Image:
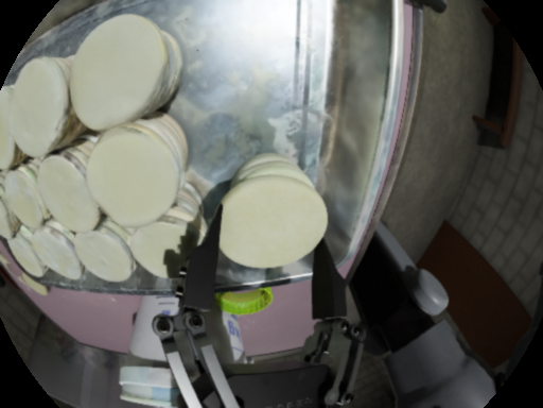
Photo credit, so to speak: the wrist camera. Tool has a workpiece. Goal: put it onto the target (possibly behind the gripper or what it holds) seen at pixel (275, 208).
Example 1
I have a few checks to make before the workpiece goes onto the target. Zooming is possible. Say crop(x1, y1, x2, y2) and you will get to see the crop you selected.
crop(140, 120, 370, 350)
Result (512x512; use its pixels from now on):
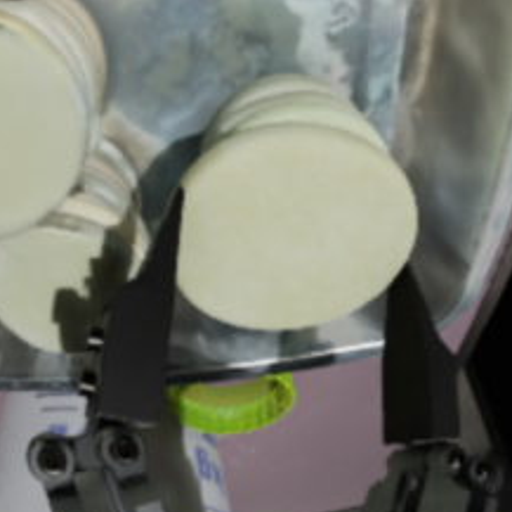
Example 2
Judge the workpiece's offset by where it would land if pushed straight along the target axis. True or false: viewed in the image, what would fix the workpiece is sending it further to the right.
True
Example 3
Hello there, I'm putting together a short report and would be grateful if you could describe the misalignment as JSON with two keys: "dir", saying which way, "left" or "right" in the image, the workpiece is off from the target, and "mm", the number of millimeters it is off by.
{"dir": "left", "mm": 7.0}
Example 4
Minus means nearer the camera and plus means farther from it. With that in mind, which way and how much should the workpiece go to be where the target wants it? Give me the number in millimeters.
+15.9 mm
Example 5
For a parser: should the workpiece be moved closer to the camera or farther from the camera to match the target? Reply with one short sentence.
It should be moved farther from the camera.
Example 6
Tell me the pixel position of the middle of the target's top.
(302, 198)
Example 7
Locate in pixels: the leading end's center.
(292, 231)
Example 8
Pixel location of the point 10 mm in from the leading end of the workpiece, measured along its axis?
(299, 252)
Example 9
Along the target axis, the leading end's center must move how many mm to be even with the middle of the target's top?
35.2 mm
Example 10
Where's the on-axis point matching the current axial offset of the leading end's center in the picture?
(326, 258)
